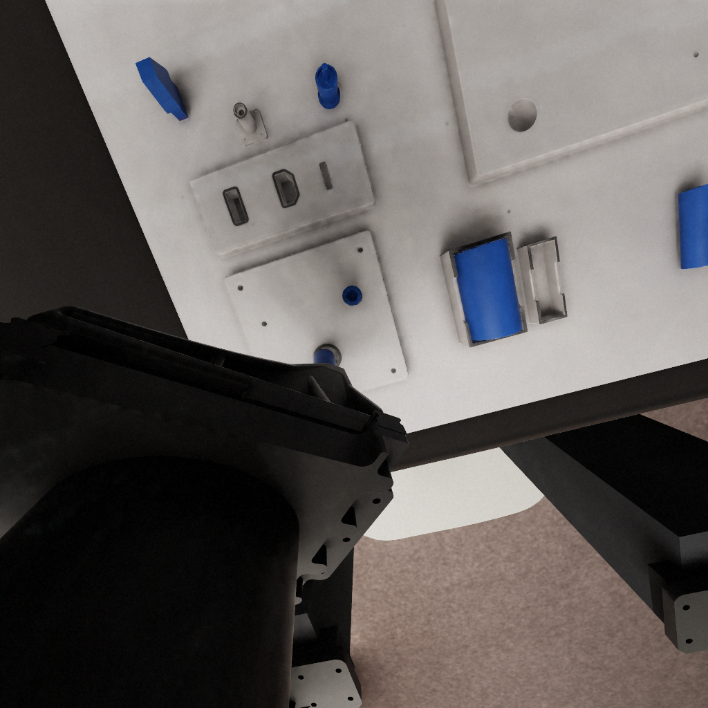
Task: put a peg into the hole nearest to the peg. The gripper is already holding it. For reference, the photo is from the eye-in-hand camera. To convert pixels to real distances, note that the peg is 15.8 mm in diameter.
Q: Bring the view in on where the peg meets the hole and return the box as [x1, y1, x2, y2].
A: [270, 310, 370, 410]
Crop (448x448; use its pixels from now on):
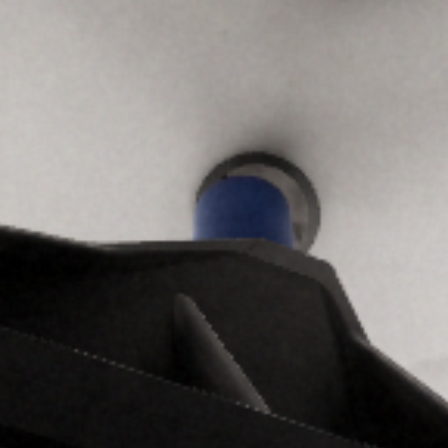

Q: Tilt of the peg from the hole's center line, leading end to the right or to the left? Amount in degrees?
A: left, 9°

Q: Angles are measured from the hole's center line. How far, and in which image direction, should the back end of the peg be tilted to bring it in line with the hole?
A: 9° to the left

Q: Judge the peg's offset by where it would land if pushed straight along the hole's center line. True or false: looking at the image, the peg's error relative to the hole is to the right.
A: False

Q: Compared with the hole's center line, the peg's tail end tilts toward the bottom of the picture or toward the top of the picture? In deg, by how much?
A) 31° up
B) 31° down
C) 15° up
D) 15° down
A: D

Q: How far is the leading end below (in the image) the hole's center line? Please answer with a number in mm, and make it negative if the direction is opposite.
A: -1
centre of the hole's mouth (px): [257, 214]
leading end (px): [243, 217]
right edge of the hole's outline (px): [308, 214]
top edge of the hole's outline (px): [256, 164]
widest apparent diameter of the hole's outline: 102 px
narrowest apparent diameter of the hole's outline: 98 px
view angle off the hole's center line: 15°
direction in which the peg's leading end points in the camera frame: [-0.12, -0.44, 0.89]
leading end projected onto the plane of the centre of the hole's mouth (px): [247, 211]
